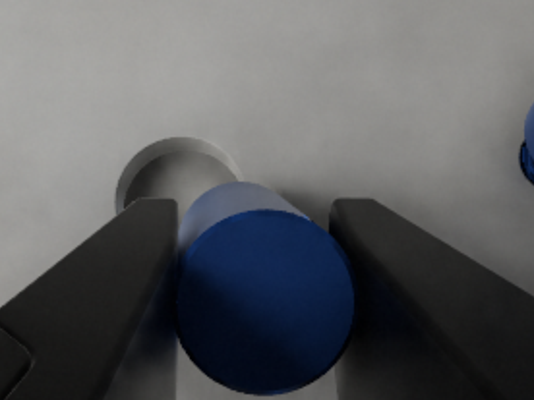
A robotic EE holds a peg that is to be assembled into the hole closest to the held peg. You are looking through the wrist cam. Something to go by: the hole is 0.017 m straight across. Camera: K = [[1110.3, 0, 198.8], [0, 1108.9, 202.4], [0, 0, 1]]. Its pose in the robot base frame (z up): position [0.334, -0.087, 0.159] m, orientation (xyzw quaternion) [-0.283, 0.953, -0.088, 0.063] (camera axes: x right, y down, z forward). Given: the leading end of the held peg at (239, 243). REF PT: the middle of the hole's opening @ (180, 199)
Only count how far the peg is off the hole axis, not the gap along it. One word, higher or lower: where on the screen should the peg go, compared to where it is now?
higher

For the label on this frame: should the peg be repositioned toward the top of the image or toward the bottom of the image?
Top

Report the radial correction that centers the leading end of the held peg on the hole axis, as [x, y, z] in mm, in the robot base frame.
[10.4, -1.1, 0.0]

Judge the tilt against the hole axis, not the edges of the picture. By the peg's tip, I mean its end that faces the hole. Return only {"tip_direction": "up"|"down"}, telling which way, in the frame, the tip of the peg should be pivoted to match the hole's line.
{"tip_direction": "down"}

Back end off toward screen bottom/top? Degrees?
Toward screen bottom, 16°

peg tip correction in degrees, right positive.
4

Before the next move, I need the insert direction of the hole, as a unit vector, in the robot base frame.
[0.00, 0.00, -1.00]

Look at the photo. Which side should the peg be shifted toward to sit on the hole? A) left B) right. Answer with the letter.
A

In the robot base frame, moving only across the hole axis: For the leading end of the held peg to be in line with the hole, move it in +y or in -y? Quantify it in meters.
0.0011 m -y

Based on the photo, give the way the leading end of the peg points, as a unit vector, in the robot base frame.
[0.21, -0.18, -0.96]

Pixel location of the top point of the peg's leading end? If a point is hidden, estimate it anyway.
(239, 181)

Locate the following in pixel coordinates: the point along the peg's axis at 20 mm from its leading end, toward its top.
(247, 262)

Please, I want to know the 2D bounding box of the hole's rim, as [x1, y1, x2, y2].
[116, 137, 244, 263]

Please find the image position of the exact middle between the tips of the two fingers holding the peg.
(241, 248)

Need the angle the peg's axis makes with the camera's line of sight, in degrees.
6

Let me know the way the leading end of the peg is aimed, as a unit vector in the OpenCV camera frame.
[-0.01, -0.07, 1.00]

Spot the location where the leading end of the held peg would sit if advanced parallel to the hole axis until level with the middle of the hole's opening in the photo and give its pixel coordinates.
(240, 247)

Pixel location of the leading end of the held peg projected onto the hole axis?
(177, 193)
